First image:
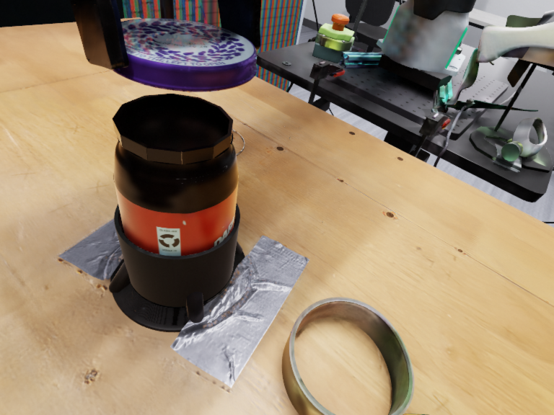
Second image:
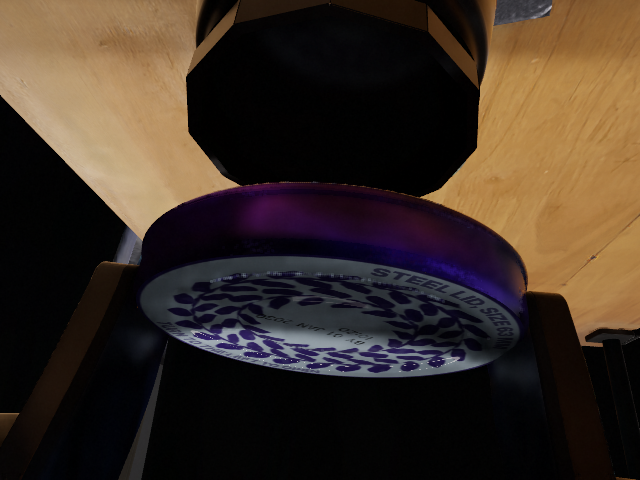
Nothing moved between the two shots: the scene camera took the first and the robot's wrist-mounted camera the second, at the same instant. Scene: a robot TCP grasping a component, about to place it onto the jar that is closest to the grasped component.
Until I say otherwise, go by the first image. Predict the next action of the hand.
Shift the component 4.6 mm to the left and 2.4 mm further from the camera. Then push it straight on.
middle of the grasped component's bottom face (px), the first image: (184, 61)
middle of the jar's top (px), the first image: (176, 119)
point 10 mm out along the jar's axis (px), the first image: (175, 101)
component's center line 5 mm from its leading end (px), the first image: (184, 49)
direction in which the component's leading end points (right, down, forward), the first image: [-0.16, 0.73, 0.66]
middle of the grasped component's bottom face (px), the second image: (329, 288)
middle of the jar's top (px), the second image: (329, 140)
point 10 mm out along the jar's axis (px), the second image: (325, 179)
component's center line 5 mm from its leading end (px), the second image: (327, 314)
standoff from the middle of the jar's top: 31.2 mm
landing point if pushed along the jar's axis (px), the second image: (340, 155)
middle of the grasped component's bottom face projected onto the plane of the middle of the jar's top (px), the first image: (185, 122)
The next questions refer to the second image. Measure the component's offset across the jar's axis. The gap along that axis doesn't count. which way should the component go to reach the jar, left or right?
left
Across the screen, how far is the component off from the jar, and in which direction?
2.6 mm to the right
